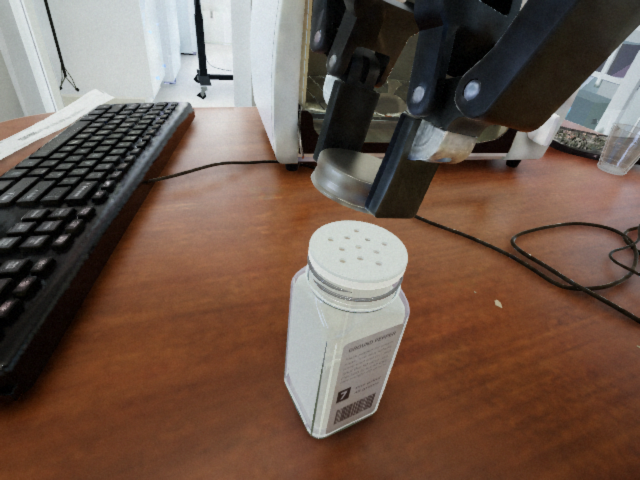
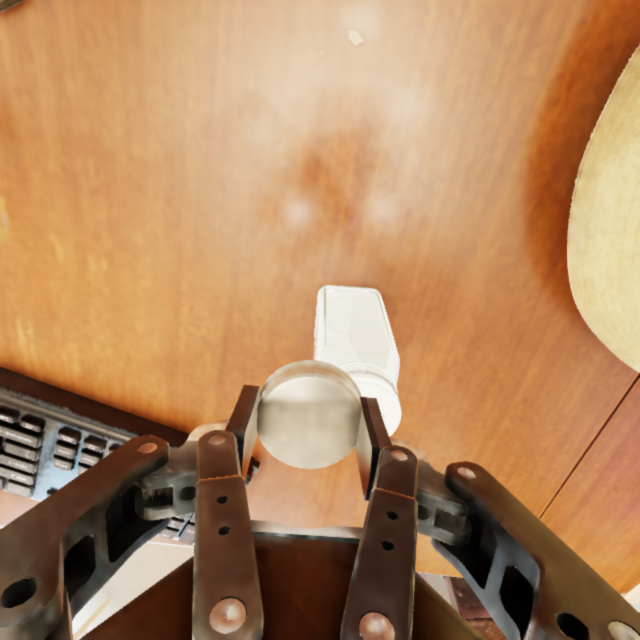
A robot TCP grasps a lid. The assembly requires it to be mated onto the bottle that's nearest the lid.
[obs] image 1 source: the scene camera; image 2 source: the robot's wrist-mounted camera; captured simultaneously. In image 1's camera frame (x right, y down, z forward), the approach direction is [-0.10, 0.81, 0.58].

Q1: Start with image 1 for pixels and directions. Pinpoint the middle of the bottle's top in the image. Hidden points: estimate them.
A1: (358, 246)
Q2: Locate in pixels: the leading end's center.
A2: (359, 191)
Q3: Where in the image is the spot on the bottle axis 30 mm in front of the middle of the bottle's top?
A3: (372, 178)
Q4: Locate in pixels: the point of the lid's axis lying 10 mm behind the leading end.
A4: (366, 170)
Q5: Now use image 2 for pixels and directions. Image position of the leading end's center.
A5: (310, 408)
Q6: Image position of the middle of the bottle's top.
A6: (358, 417)
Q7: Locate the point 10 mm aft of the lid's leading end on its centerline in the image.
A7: (309, 421)
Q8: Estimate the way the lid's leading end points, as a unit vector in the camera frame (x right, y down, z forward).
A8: [0.00, -0.28, 0.96]
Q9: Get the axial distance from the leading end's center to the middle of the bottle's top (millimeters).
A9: 10.7
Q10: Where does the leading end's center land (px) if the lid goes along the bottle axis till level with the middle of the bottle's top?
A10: (311, 392)
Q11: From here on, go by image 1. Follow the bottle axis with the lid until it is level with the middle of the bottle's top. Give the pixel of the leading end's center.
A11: (355, 212)
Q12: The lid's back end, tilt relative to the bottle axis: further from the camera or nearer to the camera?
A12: Further
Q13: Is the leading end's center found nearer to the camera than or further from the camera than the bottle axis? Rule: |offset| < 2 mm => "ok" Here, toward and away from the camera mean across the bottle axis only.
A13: Further
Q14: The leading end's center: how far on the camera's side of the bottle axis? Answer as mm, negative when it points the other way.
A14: -26.0
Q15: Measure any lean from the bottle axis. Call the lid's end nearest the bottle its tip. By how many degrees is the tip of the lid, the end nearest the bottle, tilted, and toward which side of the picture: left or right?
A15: 9° to the left
